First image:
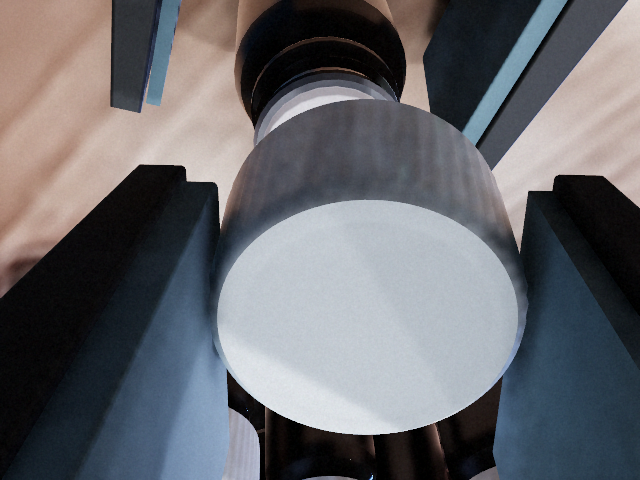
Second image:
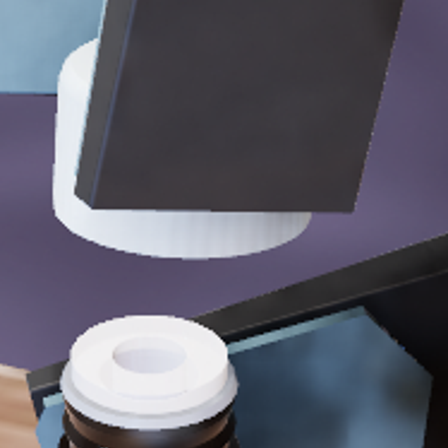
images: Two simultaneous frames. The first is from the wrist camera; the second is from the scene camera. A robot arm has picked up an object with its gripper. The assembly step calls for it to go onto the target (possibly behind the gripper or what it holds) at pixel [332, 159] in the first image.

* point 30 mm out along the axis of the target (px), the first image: x=358, y=335

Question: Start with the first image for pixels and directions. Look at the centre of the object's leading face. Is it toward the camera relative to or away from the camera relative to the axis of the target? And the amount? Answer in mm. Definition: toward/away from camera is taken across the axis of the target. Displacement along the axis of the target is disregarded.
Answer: toward, 3 mm

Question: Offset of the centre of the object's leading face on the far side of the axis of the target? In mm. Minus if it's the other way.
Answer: -3

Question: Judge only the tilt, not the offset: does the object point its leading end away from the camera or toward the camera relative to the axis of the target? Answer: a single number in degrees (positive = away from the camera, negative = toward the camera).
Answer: +5.7

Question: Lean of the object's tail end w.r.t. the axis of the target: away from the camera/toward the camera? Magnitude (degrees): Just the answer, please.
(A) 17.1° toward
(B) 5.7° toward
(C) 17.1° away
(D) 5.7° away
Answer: B
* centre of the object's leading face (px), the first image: x=363, y=226
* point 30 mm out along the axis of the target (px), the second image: x=150, y=104
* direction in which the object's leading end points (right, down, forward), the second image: [-0.02, 0.92, 0.39]

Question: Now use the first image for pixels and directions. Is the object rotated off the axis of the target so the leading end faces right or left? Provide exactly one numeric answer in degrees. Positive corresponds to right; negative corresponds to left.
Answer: +4.6

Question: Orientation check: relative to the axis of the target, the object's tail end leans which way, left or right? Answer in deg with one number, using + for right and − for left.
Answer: -4.6
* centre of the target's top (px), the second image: x=149, y=354
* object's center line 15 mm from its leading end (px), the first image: x=366, y=321
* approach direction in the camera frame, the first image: [-0.06, -0.61, 0.79]
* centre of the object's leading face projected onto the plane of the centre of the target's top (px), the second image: x=181, y=355

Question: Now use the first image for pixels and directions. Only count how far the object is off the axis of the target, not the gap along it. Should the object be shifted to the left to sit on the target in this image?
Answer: Yes

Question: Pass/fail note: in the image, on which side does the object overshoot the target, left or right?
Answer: Right
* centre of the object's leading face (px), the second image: x=182, y=209
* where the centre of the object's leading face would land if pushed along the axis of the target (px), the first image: x=347, y=137
